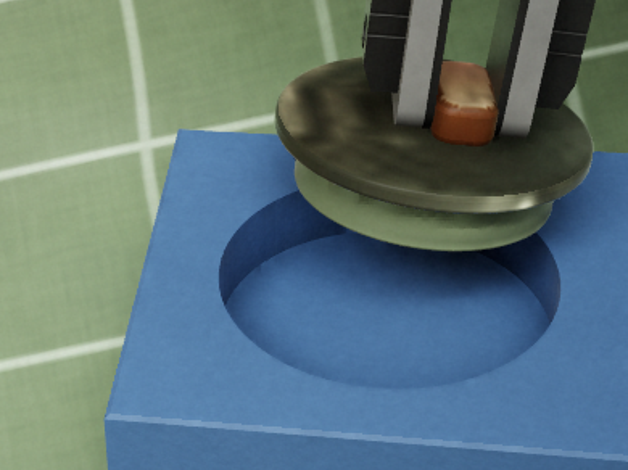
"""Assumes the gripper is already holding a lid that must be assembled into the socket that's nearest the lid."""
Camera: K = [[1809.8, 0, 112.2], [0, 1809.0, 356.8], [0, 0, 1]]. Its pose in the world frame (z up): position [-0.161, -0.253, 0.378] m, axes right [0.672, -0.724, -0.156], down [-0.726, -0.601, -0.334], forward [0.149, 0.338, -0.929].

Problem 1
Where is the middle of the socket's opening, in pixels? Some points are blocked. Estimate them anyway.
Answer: (387, 275)
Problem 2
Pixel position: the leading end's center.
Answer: (421, 187)
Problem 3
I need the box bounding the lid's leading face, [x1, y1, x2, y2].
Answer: [294, 129, 550, 252]
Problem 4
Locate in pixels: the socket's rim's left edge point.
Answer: (219, 265)
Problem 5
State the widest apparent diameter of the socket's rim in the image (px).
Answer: 342 px
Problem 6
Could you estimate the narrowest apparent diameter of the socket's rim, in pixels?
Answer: 211 px
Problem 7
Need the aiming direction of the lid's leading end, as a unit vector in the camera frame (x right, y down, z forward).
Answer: [-0.07, 0.83, 0.55]
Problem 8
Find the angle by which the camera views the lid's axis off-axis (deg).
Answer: 63°
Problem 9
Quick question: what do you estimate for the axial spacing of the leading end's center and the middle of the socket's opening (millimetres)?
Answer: 7.3 mm
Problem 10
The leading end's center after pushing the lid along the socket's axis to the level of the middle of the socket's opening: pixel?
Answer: (419, 218)
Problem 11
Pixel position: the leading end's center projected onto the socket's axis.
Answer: (389, 244)
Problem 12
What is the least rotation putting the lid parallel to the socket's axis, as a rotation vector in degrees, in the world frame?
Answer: [1, -10, 2]
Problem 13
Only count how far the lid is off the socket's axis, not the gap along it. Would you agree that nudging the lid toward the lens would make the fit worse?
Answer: No
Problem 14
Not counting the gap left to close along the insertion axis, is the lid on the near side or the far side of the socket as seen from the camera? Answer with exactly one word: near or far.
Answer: far
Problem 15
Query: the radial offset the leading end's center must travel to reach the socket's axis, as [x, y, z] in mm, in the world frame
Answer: [-15.8, -5.4, 9.2]
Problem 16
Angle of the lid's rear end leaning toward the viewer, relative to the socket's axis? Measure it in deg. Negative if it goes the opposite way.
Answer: -9
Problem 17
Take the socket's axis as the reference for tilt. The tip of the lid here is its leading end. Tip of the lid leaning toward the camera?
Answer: Yes
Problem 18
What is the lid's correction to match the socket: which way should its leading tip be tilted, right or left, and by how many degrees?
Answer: Right, 5 degrees
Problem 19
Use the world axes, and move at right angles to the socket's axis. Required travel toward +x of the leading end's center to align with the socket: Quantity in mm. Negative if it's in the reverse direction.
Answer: -15.8
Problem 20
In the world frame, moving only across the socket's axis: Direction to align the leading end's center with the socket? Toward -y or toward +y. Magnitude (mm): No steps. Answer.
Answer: -y, 5.4 mm
